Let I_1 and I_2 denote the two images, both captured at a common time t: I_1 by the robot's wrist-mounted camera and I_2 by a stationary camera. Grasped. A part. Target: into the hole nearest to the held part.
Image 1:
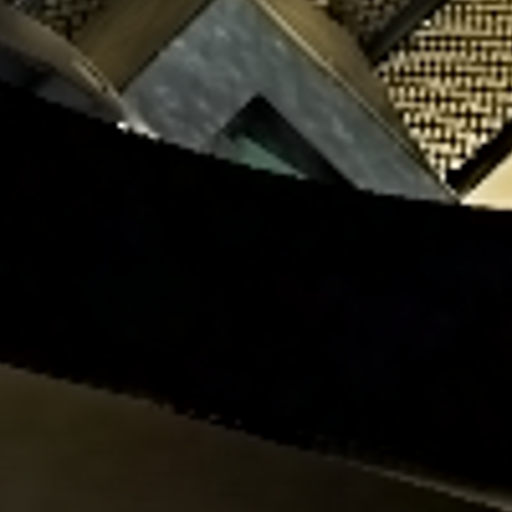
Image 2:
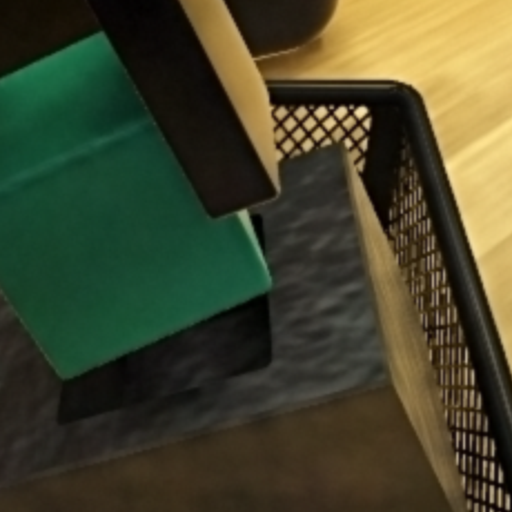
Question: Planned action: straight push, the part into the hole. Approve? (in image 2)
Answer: Not yet. Turn the part 10.2° clockwise, as seen from its tail end. Move the part 1.7 mm left and 3.5 mm away from the camera. Then push it straight in.
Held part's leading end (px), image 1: x=260, y=237
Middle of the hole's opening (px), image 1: x=259, y=202
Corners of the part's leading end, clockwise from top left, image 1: x=240, y=131, x=368, y=217, x=281, y=337, x=153, y=255
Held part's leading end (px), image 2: x=155, y=267
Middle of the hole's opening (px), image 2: x=165, y=312
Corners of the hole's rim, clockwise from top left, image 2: x=81, y=270, x=262, y=212, x=273, y=365, x=54, y=427
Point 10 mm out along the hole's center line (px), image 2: x=131, y=255
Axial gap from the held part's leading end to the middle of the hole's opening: 9.2 mm
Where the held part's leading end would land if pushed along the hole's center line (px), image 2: x=186, y=320
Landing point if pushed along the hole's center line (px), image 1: x=260, y=224
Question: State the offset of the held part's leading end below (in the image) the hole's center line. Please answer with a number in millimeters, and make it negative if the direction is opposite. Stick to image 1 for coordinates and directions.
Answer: 3.9
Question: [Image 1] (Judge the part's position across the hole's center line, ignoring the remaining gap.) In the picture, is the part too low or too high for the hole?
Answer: It's too low in the picture.
